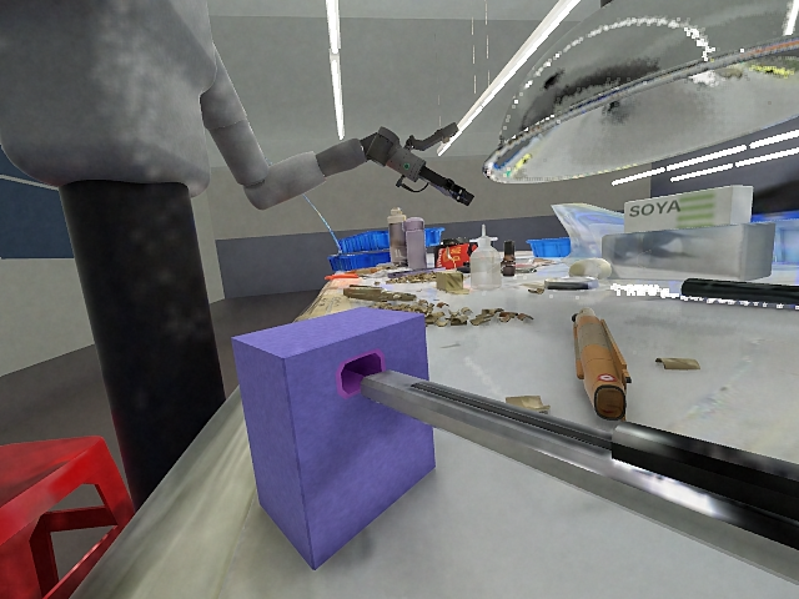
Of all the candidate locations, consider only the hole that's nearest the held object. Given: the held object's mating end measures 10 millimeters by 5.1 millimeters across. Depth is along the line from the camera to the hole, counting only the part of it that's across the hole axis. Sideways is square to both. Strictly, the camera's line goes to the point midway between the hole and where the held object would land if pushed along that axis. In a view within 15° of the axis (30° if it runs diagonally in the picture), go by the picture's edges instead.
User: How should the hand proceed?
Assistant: Swing the held object's back end 6 degrees to the far side, pivoting on its leading end. Twist it 5 degrees counterclockwise, as seen from its back end. Move the held object 1.3 mm toward the top of the picture and 1.0 mm to the near side. Then push it straight in.

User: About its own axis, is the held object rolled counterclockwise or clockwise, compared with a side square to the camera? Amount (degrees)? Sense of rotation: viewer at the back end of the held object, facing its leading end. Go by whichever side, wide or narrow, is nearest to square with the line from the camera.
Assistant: counterclockwise, 29 degrees
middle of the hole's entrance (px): [362, 372]
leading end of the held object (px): [377, 383]
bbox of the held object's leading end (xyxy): [360, 370, 393, 397]
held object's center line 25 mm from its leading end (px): [457, 411]
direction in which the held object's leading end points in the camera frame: [-0.64, -0.01, 0.77]
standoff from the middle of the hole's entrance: 5.5 mm
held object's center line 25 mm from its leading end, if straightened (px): [465, 414]
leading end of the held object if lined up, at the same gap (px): [376, 377]
